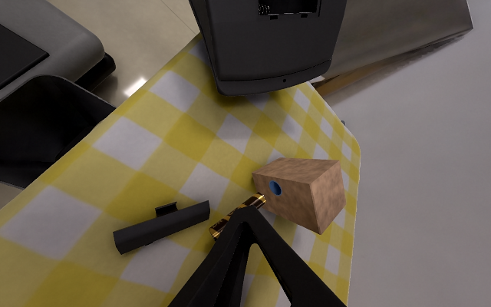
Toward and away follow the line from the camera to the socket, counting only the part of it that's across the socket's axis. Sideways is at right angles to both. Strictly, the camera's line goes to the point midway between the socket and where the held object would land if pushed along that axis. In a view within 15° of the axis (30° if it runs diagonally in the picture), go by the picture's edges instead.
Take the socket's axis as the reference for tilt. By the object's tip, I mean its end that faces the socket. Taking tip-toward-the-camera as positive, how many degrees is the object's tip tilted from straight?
13 degrees

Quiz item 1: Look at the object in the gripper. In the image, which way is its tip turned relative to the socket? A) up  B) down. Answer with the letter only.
A
